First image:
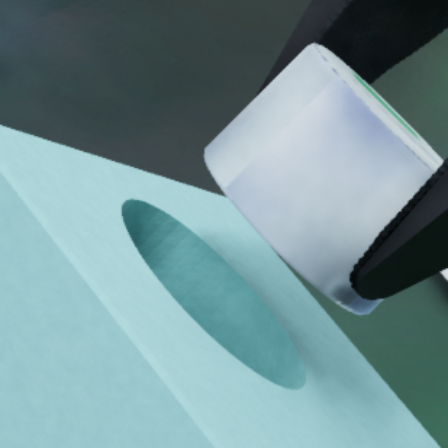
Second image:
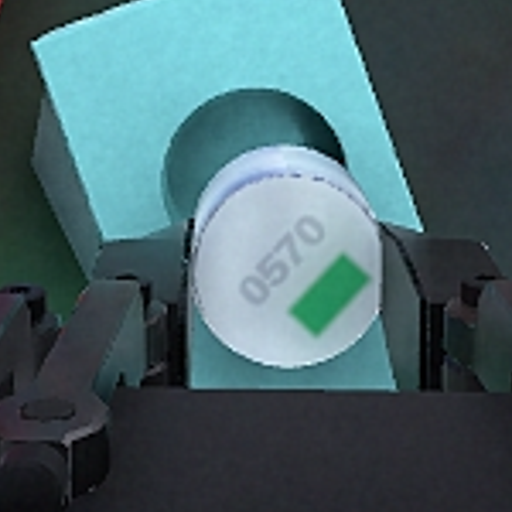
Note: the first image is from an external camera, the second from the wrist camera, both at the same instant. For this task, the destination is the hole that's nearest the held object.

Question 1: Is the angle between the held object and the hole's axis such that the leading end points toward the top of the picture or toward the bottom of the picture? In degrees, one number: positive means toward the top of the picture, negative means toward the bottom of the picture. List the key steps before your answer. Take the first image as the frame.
Leading end at [285, 231]
20 mm back along its center line: [388, 130]
If it were straight, that would be at [389, 131]
The difference has a component of 1.1 px toward the top of the picture
At about 7.35 px/mm, that's 1.1 / 7.35 = 0.1 mm
Its rear end leans asin(0.1 / 20) = 0° that way
Final answer: 0
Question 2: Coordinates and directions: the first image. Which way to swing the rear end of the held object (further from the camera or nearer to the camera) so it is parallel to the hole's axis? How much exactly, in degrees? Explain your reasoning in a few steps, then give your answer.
If it were straight, the held object would be seen about 79° from end-on
It's seen about 80° from end-on
Its rear end leans 80 - 79 = 1° further from the camera, so its leading end points nearer to the camera
Final answer: 1° nearer
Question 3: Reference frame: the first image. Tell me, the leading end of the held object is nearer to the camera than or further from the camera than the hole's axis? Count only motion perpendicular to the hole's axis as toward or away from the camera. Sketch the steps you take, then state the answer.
Leading end at [285, 231], hole at [215, 292]
Gap along the axis ≈ 11.0 mm
Pushed straight in, it lands at [230, 285]
Its miss has a component of 15.5 px further from the camera
Scale that way ≈ 1.76 px/mm
Offset = 15.5 / 1.76 = 8.8 mm
Final answer: further
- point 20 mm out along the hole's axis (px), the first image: [320, 190]
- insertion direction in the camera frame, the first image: [-0.69, 0.68, 0.24]
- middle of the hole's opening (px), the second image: [255, 181]
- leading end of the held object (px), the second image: [283, 236]
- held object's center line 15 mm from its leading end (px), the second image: [286, 258]
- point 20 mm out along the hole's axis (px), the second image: [255, 205]
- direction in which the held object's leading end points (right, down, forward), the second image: [0.00, -0.02, 1.00]
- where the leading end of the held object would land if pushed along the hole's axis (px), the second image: [281, 221]
